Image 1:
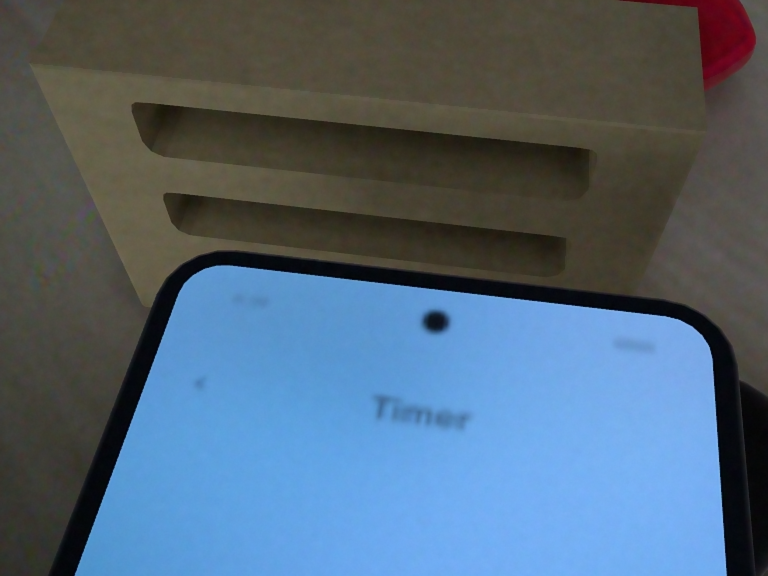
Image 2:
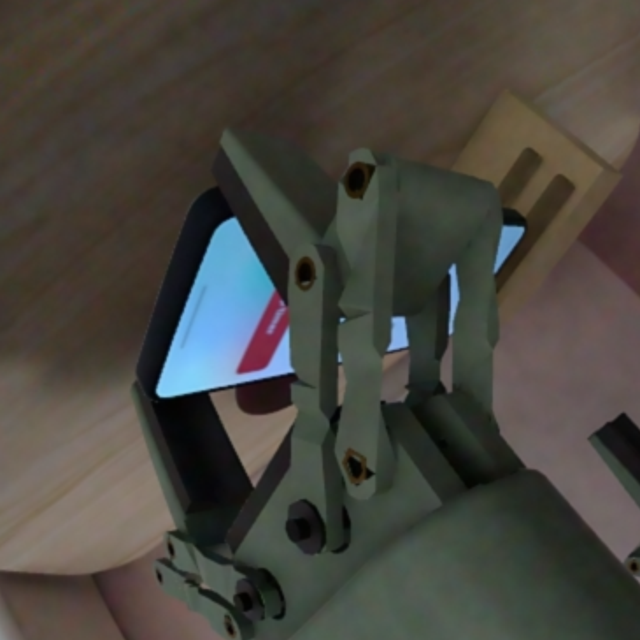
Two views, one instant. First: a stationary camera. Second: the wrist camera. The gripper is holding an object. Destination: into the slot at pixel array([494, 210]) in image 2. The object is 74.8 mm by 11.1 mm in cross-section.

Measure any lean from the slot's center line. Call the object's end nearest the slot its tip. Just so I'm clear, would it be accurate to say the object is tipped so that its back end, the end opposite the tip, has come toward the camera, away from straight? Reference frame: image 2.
Yes
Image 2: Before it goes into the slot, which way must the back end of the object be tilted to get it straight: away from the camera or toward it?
The back end must be tilted 2° away from the camera.
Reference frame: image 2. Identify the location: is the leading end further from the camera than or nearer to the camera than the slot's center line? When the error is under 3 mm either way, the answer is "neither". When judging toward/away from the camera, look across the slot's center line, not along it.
nearer
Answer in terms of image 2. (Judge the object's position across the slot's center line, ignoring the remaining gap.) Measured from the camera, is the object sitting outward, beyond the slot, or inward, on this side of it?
Inward
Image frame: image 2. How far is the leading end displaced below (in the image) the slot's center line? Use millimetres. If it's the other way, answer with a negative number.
33
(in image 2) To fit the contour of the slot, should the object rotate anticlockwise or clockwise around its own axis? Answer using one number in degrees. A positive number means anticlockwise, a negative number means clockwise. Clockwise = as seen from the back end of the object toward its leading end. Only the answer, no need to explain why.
-1
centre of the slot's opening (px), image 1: (363, 235)
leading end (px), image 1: (443, 290)
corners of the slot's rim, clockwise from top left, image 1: (160, 191), (574, 238), (561, 279), (175, 233)
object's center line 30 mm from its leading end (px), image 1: (411, 499)
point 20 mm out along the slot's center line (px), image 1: (345, 325)
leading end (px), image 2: (483, 276)
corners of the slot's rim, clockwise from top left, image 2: (527, 144), (544, 159), (464, 272), (449, 257)
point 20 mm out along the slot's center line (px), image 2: (473, 208)
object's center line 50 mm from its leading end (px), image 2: (419, 283)
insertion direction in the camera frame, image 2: [0.60, -0.01, 0.80]
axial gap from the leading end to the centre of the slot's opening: 31 mm
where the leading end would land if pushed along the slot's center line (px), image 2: (515, 274)
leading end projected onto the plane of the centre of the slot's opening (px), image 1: (465, 128)
